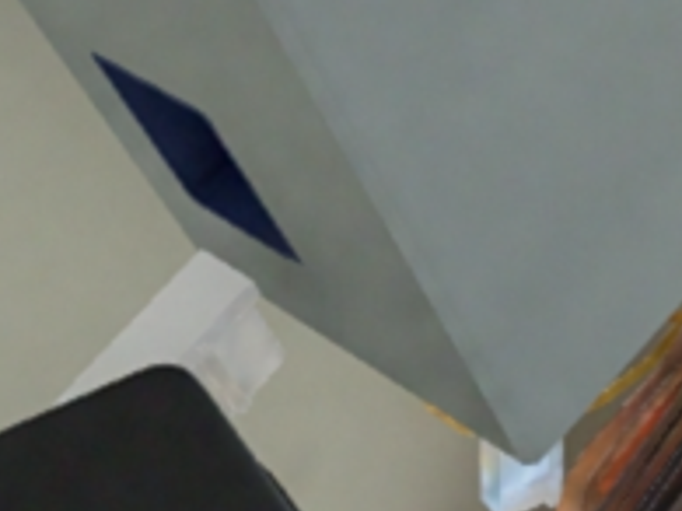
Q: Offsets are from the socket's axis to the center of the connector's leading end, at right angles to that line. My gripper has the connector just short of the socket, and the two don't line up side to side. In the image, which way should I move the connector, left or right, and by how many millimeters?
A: Left, 7.6 mm
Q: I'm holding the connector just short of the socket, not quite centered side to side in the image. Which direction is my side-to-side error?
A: Rightward.
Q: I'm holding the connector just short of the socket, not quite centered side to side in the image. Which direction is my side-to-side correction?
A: Leftward.
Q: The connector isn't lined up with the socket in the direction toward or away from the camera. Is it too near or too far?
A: Too far
